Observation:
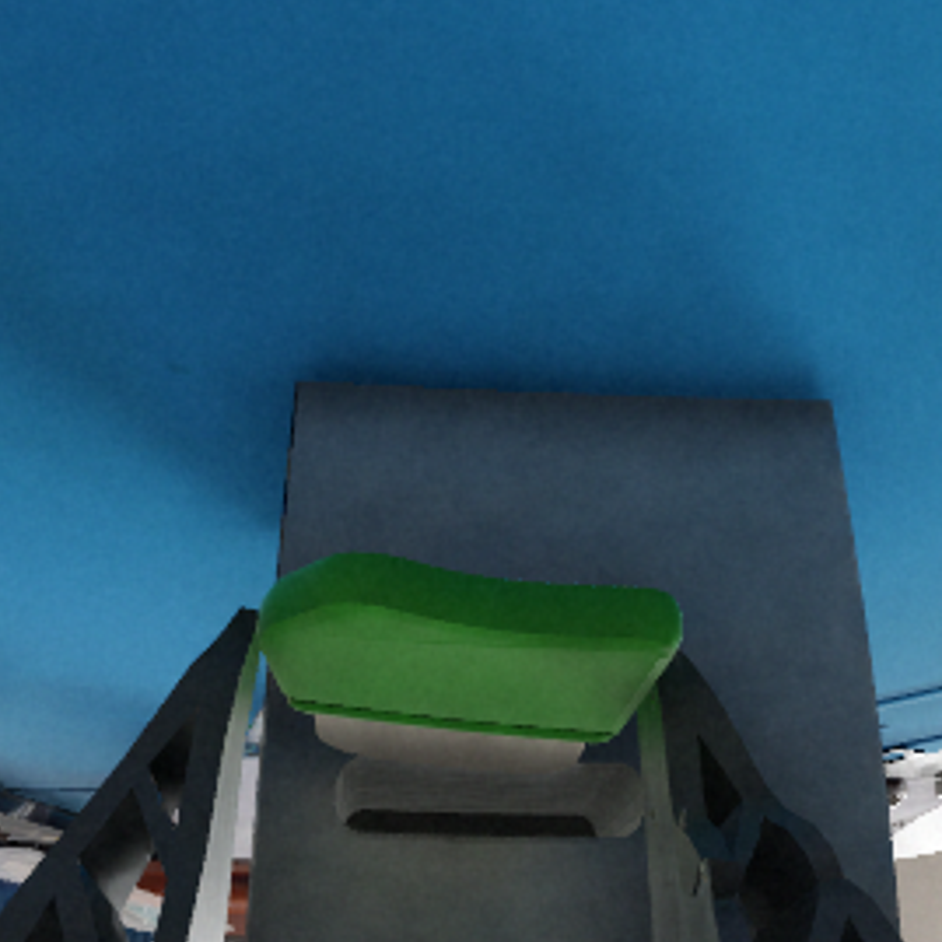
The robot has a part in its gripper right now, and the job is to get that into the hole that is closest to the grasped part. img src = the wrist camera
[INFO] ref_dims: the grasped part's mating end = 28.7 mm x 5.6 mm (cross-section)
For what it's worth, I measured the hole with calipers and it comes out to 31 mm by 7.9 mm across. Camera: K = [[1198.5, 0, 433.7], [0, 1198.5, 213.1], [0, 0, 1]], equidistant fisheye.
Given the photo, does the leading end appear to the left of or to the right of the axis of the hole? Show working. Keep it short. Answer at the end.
Leading end at (445,765), hole at (491,798)
Gap along the axis ≈ 0.5 mm
Pushed straight in, it lands at (445,766)
Its miss has a component of 46.0 px left
Scale that way ≈ 10.0 px/mm
Offset = 46.0 / 10.0 = 4.6 mm
Answer: left
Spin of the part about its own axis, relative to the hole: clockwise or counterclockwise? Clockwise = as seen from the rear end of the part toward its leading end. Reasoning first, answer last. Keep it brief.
Across its leading end, its midline runs from (344,753) to (546,774)
Matched to the hole, that would run from (343,761) to (546,766)
So it's rolled about 5° clockwise
Answer: clockwise
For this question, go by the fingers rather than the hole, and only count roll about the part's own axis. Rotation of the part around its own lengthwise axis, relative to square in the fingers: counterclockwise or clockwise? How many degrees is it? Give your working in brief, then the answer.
Across its leading end, its midline runs from (344,753) to (546,774)
Square in the fingers, that would run from (343,762) to (546,765)
So it's rolled about 5° clockwise
Answer: clockwise, 5°
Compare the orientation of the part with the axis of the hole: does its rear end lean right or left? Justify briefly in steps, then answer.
Leading end at (445,765)
30 mm back along its center line: (455,675)
If it were straight, that would be at (467,677)
The difference has a component of 11.3 px left
At about 12.91 px/mm, that's 11.3 / 12.91 = 0.9 mm
Its rear end leans asin(0.9 / 30) = 2° that way, so its leading end points right
Answer: left
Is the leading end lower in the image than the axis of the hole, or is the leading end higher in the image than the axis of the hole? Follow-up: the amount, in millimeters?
higher, 3.4 mm
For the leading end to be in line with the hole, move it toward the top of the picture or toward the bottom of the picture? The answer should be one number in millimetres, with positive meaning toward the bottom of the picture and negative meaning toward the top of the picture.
3.4
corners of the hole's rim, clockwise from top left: (337,755), (642,762), (645,836), (333,830)
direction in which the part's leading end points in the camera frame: [-0.02, 0.64, 0.77]
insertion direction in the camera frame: [-0.05, 0.64, 0.77]
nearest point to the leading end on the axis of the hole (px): (491,797)
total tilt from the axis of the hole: 2°
